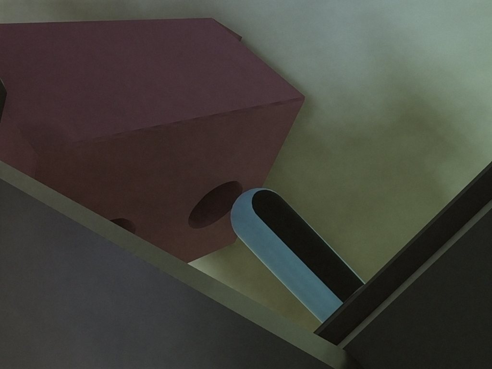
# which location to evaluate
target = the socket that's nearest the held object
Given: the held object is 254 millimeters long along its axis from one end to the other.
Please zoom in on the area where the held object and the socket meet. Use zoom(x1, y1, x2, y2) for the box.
zoom(150, 90, 400, 340)
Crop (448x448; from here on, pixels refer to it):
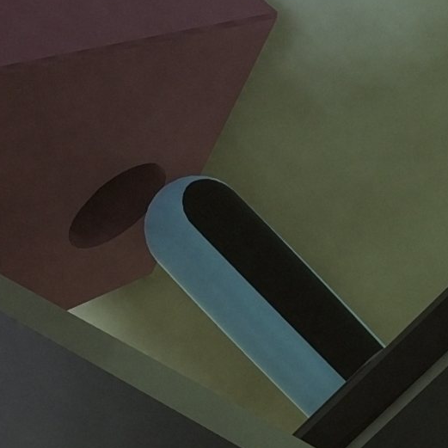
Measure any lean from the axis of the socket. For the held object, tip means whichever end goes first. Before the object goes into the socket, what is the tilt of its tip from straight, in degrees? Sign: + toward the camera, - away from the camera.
+8°
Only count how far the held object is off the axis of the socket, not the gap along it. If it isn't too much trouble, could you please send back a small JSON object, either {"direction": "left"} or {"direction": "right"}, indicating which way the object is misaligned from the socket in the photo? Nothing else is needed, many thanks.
{"direction": "right"}
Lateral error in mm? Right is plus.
6 mm
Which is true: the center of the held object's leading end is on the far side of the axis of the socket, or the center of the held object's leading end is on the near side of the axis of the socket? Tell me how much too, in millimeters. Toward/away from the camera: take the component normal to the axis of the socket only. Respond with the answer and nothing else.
6 mm to the near side
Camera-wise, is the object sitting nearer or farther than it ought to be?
nearer
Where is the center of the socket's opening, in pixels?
(118, 206)
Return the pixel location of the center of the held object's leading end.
(162, 190)
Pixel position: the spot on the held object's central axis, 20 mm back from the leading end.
(263, 297)
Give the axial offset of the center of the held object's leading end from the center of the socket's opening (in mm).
6
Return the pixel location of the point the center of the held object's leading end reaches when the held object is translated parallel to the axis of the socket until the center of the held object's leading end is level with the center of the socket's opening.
(137, 164)
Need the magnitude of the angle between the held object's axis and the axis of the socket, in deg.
8
